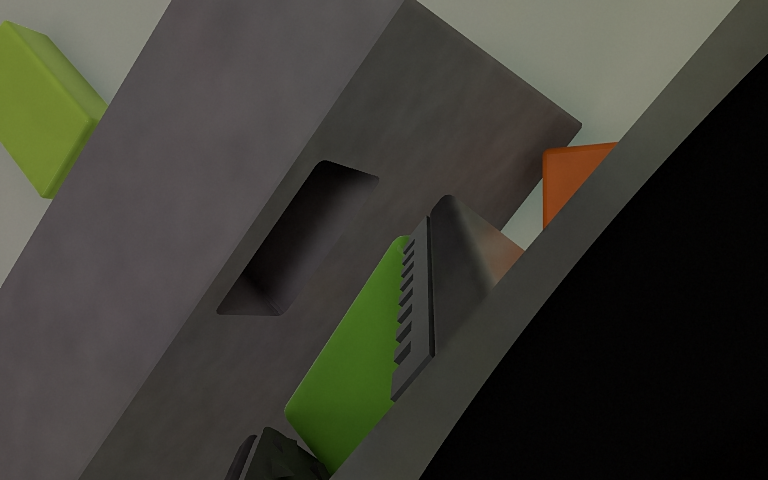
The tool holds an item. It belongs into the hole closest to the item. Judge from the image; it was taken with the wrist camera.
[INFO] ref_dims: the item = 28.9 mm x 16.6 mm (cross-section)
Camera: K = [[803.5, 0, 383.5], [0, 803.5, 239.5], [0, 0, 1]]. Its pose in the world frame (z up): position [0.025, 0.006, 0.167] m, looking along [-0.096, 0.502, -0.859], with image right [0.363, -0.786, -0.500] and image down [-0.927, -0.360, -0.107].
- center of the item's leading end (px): [375, 319]
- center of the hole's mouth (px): [300, 244]
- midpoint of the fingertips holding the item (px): [417, 389]
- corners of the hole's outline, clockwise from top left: [320, 158], [382, 178], [282, 316], [212, 314]
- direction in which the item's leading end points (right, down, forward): [-0.63, -0.64, 0.45]
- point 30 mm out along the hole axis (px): [427, 378]
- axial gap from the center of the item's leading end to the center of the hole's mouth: 26 mm
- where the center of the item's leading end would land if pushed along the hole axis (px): [257, 195]
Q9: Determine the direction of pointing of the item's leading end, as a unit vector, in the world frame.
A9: [0.32, 0.95, 0.00]
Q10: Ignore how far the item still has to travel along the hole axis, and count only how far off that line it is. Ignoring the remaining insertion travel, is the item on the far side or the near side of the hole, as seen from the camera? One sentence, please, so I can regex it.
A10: It is on the near side.
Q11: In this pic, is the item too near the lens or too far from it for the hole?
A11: Too near
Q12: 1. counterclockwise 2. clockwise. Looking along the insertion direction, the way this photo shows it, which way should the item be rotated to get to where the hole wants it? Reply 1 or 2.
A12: 2
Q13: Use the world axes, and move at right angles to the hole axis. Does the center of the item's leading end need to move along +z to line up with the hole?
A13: no
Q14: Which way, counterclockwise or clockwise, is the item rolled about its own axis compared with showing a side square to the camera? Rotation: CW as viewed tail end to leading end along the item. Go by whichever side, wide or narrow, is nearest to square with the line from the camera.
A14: counterclockwise
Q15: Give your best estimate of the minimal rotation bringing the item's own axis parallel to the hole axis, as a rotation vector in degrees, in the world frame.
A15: [0, 0, 1]
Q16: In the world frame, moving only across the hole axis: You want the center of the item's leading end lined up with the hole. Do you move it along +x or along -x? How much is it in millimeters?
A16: -x, 6 mm
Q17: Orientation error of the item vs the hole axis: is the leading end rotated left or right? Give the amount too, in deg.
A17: right, 1°
